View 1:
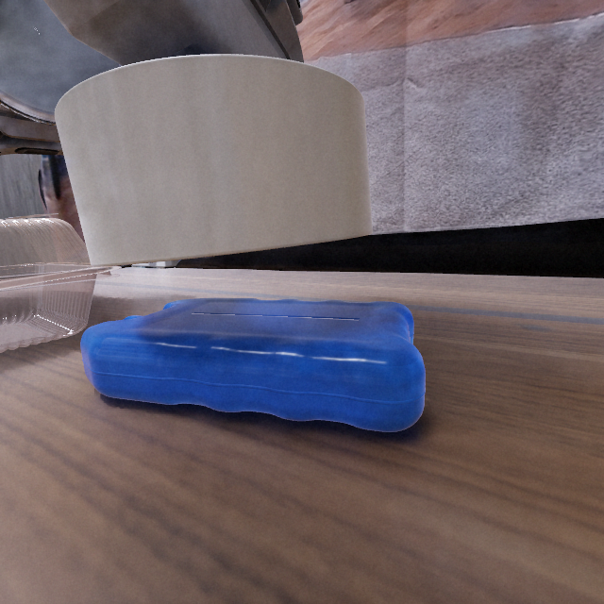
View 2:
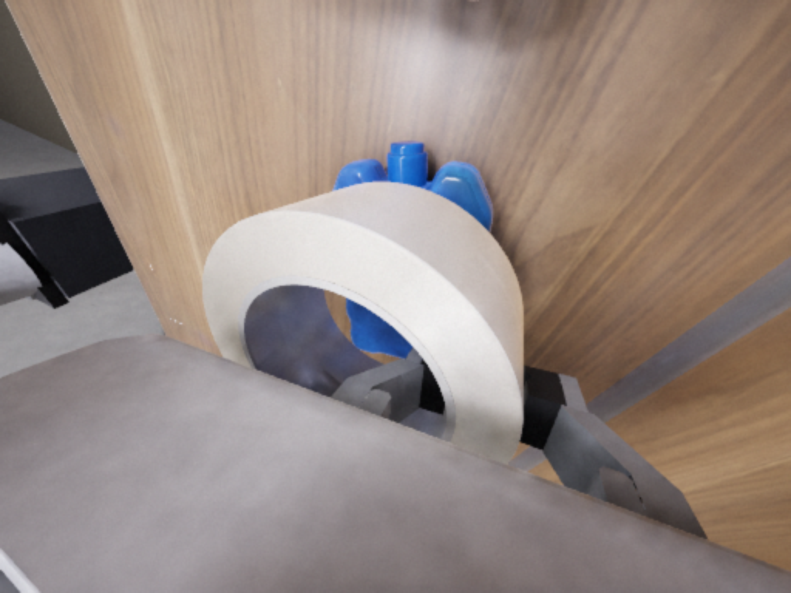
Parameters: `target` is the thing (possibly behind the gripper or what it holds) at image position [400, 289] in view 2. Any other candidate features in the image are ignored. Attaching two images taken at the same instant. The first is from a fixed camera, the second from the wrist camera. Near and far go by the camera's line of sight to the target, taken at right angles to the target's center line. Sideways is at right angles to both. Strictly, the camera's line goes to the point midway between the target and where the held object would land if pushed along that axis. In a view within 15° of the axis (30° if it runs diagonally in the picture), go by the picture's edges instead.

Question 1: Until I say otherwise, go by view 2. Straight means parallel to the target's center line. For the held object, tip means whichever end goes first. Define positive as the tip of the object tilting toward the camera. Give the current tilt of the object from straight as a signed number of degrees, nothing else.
-2.6

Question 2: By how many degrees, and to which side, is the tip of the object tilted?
3.6° to the right

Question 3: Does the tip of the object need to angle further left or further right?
Further left

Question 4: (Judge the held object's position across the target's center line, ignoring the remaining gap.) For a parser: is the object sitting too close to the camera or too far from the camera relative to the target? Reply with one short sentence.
It is too close to the camera.

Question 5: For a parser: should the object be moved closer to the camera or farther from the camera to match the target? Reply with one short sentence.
It should be moved farther from the camera.

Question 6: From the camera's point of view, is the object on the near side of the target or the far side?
The near side.

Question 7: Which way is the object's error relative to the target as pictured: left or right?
Right

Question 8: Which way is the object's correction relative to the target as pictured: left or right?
Left
